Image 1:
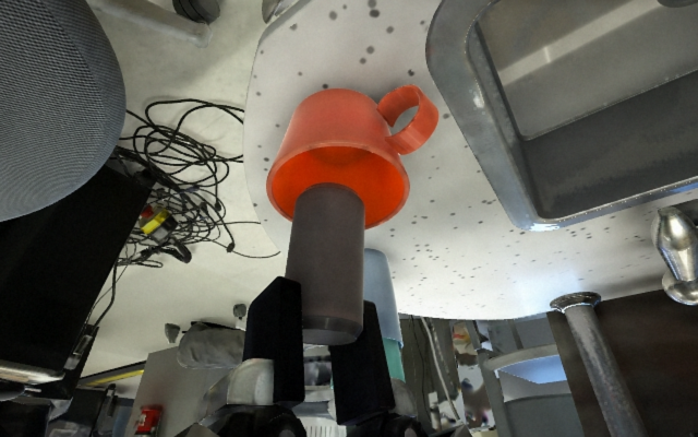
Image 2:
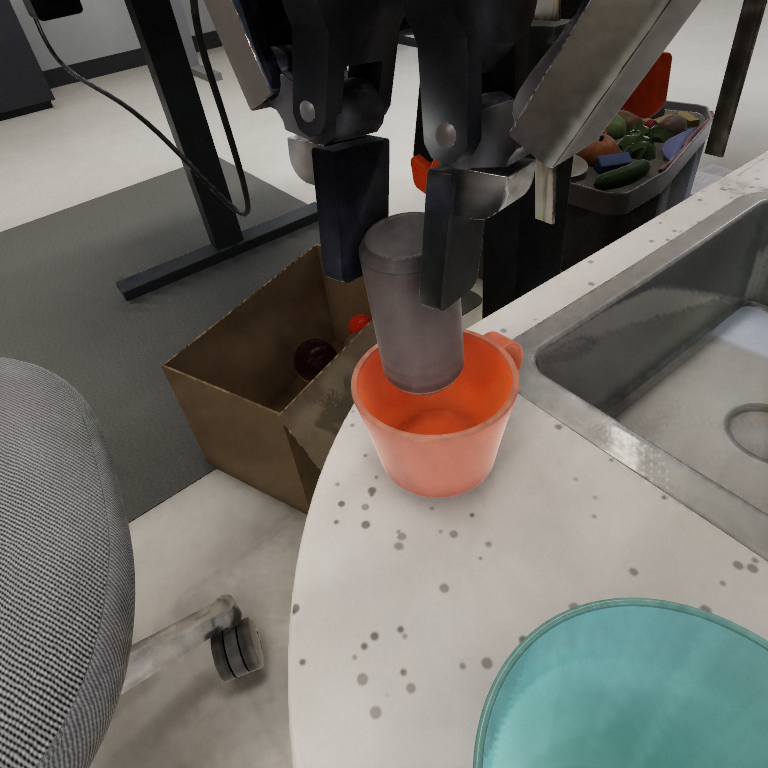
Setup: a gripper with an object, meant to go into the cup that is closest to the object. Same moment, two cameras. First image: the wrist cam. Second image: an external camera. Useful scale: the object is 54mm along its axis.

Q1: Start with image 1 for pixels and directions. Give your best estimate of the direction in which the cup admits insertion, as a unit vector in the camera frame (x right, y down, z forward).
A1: [-0.01, -0.82, 0.57]

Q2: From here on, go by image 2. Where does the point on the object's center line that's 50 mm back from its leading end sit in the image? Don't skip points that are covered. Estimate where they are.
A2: [407, 246]

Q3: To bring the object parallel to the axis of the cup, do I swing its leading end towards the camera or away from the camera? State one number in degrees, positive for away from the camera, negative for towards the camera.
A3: -4

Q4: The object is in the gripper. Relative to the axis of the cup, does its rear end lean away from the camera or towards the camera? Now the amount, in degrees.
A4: Towards, 4°

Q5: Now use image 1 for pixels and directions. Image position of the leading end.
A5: [330, 200]

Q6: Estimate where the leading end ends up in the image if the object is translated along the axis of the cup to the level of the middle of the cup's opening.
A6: [330, 194]

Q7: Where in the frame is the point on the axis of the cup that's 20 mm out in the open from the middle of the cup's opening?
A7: [338, 237]

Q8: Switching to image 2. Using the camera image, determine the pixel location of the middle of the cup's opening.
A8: [433, 376]

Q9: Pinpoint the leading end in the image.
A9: [424, 370]

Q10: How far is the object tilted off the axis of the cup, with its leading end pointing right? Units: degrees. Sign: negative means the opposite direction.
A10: 3

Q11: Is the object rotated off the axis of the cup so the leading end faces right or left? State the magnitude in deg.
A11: Right, 3°

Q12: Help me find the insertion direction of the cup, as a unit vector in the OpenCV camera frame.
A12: [0.10, 0.73, 0.68]

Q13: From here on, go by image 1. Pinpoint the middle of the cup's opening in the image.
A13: [338, 195]

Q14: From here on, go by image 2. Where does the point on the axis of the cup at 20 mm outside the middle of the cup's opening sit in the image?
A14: [431, 330]

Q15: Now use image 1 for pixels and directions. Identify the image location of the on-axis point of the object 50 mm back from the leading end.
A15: [320, 326]

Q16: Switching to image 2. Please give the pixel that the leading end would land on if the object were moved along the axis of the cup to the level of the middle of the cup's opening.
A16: [424, 375]

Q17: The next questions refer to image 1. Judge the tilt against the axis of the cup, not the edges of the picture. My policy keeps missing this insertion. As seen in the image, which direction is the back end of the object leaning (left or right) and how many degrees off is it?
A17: Left, 3 degrees

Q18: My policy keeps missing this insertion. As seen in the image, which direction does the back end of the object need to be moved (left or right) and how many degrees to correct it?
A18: Right, 3 degrees
